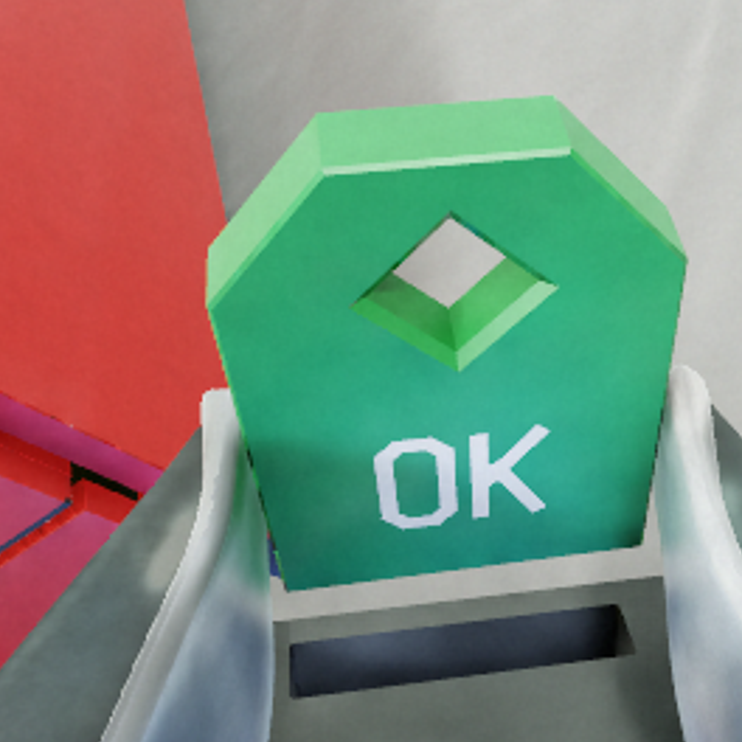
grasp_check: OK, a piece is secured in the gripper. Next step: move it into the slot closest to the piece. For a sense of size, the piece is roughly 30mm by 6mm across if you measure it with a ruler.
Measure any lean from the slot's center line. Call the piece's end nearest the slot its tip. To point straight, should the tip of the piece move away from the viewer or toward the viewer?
toward
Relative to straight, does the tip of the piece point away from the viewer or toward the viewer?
away
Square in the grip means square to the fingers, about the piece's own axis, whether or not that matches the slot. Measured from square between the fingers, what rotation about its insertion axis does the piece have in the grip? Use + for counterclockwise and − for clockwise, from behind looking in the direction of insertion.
6°
